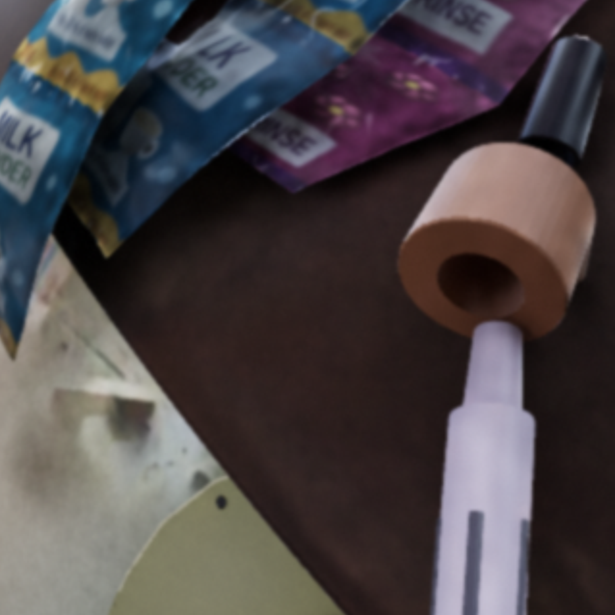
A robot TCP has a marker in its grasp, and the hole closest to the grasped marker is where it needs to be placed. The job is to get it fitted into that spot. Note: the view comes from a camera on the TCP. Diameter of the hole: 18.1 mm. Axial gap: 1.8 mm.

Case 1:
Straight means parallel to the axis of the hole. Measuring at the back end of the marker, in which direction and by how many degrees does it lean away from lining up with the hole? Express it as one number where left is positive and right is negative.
-15°
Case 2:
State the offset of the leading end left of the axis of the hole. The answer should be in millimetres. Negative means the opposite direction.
-7
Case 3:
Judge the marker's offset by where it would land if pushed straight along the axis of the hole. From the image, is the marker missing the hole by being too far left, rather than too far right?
No
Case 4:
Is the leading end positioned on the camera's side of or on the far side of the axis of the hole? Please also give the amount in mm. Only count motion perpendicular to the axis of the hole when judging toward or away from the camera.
far side, 10 mm
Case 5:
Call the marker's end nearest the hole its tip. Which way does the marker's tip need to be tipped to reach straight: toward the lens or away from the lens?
Away from the lens, by 6°.
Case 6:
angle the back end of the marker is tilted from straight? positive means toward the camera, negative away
-6°
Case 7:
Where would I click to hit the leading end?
(497,333)
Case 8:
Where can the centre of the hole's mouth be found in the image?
(480,286)
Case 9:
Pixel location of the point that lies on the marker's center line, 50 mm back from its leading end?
(482,569)
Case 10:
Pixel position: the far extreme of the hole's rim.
(470,313)
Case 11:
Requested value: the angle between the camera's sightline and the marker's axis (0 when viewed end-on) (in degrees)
60°
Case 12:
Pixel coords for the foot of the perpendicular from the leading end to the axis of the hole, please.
(477,293)
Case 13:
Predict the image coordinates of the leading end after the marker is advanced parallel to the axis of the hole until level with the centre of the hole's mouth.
(500,327)
